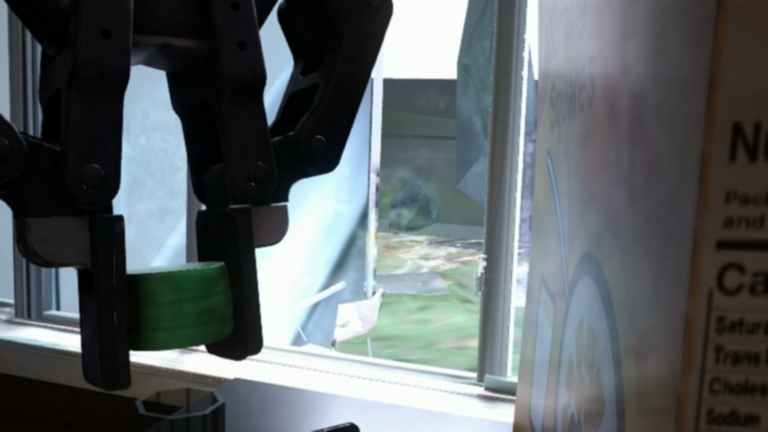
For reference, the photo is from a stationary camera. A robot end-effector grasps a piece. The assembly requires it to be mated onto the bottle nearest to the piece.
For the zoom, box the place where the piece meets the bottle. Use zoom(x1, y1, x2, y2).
zoom(60, 192, 300, 432)
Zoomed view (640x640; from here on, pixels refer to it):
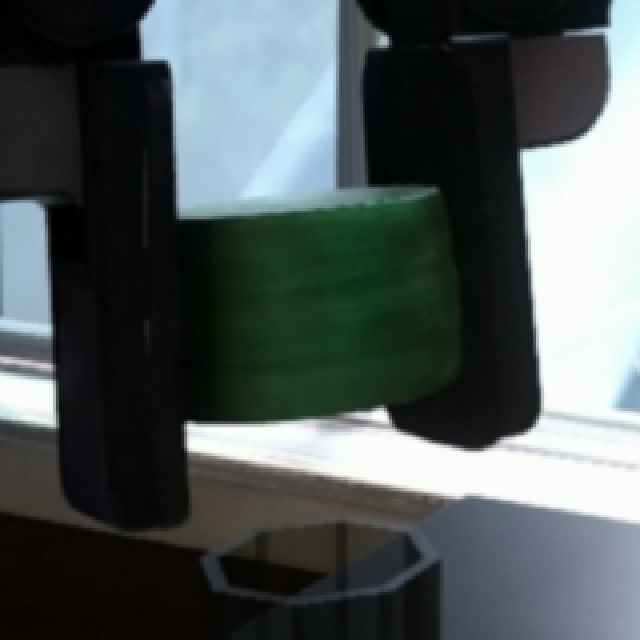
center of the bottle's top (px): (321,557)
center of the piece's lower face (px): (317,395)
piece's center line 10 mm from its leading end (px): (306,284)
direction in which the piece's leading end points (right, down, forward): [0.08, 1.00, 0.03]
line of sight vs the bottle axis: 69 degrees
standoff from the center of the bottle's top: 15.0 mm
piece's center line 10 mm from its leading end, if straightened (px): (317,285)
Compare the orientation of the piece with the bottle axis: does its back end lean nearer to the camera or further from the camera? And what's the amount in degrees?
6 degrees further
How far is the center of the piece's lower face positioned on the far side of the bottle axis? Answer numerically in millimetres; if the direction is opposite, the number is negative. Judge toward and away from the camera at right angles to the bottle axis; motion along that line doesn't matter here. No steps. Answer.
-0.1
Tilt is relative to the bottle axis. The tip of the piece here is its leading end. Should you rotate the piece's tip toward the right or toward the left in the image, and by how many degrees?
Toward the left, 5°
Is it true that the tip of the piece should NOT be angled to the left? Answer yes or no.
no
